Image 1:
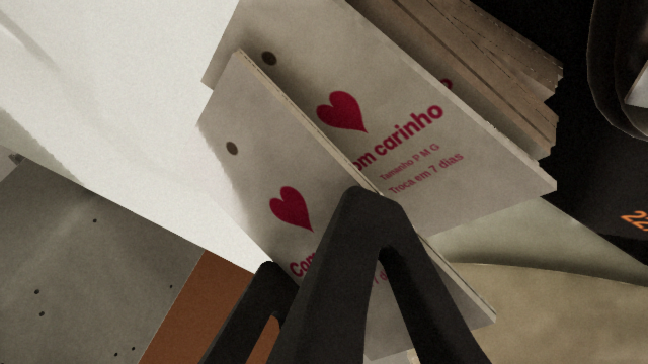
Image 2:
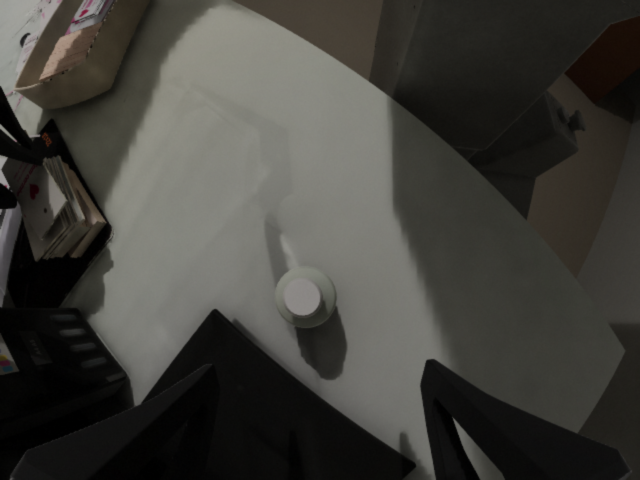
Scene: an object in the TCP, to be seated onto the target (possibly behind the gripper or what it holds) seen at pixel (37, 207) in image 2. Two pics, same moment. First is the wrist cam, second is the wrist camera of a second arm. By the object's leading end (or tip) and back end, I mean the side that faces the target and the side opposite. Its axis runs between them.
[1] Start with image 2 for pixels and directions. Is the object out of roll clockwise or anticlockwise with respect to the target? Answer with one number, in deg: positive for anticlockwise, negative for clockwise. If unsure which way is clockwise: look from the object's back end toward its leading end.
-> 3.4

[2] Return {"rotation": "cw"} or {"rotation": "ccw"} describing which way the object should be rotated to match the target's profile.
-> {"rotation": "cw"}

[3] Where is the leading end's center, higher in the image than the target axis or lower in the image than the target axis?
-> Higher

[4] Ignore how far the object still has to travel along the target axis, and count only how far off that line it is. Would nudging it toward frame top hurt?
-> Yes

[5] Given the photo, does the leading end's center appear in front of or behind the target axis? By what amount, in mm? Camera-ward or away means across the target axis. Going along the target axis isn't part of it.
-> In front, 8 mm

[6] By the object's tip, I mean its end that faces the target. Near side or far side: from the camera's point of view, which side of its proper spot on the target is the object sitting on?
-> Near side

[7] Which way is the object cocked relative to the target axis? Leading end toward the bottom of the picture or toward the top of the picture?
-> Up

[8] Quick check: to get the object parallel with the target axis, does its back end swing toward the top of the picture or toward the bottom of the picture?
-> Up

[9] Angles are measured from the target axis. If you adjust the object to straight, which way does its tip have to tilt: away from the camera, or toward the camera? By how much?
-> Toward the camera, 9.7 degrees

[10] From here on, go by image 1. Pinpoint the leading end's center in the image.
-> (318, 224)

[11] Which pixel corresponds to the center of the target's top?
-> (366, 132)

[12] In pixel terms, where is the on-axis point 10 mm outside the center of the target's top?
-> (355, 159)

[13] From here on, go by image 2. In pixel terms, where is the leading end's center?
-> (31, 184)

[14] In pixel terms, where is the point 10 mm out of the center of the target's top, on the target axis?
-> (29, 204)

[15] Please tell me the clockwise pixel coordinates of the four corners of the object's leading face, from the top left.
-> (26, 130), (68, 201), (42, 240), (3, 169)

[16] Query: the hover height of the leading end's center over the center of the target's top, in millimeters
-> 21 mm

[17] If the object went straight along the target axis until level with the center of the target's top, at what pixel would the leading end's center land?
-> (47, 190)

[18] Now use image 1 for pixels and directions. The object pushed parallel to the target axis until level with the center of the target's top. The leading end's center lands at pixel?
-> (341, 168)

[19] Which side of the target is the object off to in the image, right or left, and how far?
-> Left, 3 mm
